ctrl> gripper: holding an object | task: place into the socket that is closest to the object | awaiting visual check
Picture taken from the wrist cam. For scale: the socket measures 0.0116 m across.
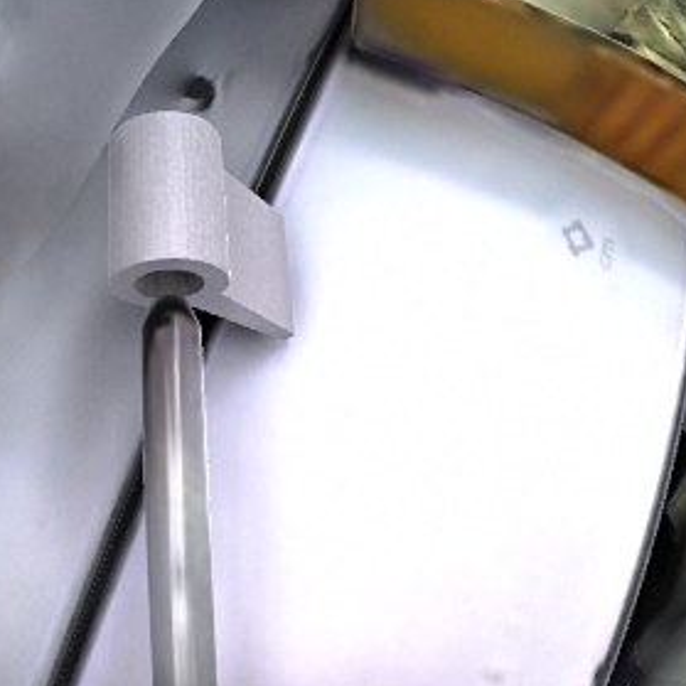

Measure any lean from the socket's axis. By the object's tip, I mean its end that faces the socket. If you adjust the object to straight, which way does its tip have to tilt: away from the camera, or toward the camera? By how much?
Toward the camera, 5 degrees
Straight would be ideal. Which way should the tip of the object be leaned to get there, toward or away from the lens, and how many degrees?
Toward the lens, 5°
